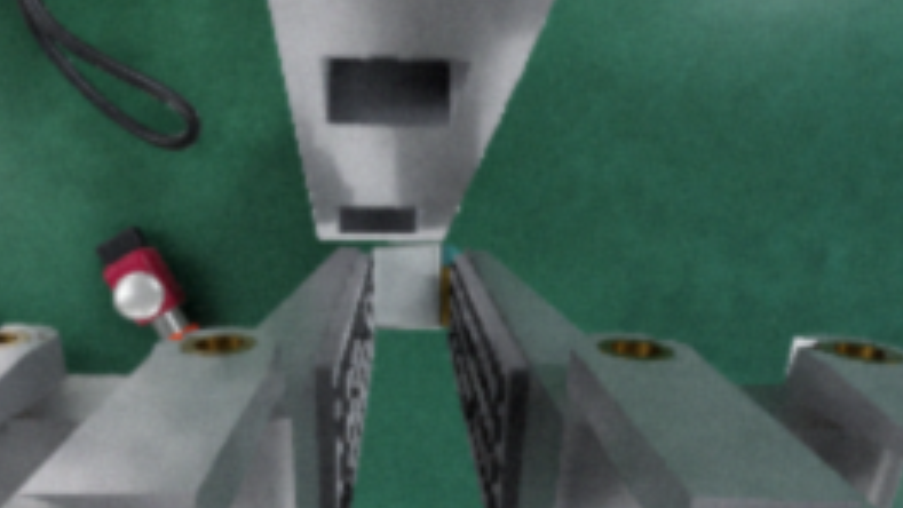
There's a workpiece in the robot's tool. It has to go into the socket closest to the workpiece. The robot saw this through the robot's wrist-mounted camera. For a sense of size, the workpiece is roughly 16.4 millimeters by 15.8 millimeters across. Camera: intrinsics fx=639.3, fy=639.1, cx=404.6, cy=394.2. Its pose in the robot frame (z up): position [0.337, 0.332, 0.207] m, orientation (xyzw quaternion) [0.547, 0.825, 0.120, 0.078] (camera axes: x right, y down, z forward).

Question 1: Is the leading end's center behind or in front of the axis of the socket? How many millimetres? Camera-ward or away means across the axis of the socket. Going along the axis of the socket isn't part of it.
Unclear from this view: somewhere between 7.0 mm in front and 3.0 mm behind. I'd look again from closer, or from another side.
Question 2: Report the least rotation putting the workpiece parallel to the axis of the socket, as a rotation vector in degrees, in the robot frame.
[4, -9, -1]
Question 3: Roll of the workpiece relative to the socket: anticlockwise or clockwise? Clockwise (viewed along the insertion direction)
anticlockwise
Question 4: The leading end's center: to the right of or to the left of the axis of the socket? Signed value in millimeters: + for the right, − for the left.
8.3
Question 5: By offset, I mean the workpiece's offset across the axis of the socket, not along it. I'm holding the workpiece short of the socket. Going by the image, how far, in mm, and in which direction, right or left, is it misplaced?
8.3 mm, right
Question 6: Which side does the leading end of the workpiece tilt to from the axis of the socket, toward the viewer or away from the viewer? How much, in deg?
toward, 10°
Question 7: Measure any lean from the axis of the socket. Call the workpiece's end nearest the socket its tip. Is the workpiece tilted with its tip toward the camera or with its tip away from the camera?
It's tilted 10° with its tip toward the camera.
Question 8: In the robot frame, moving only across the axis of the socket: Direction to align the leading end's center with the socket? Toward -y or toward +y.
-y
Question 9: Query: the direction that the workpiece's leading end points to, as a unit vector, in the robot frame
[-0.90, -0.41, -0.15]
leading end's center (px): (417, 247)
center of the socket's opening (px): (379, 221)
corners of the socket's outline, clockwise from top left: (335, 206), (425, 207), (417, 233), (338, 233)
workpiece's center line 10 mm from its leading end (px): (418, 294)
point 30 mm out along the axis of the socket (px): (381, 355)
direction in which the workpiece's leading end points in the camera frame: [-0.03, -0.99, -0.13]
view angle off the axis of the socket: 72°
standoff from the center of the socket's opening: 7.4 mm
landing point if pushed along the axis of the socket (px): (417, 213)
